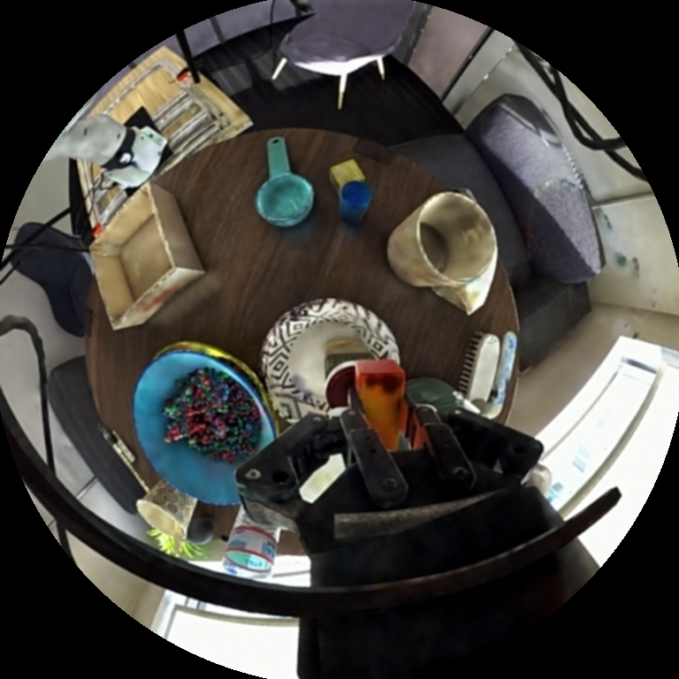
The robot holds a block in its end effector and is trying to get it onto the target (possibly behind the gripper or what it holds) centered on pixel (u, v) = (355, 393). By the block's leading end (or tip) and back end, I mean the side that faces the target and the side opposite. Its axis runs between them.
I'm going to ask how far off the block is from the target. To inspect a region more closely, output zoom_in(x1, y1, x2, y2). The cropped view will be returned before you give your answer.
zoom_in(280, 270, 450, 440)
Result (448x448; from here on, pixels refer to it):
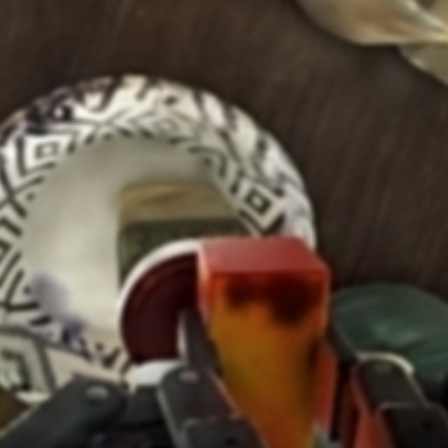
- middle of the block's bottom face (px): (246, 335)
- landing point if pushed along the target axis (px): (245, 333)

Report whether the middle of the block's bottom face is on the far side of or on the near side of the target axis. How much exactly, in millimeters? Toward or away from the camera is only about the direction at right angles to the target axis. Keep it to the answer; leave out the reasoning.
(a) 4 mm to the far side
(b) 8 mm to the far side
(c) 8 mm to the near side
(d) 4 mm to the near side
b

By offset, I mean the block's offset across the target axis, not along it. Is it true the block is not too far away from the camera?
No
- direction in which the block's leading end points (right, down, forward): [-0.02, -0.20, 0.98]
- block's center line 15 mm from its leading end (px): (255, 359)
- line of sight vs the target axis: 25°
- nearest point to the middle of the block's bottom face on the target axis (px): (197, 327)

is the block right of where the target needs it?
yes

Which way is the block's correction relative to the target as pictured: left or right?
Left
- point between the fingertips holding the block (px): (250, 337)
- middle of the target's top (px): (197, 325)
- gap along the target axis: 1 mm

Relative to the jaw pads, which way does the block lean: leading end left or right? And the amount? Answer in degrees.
0°
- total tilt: 1°
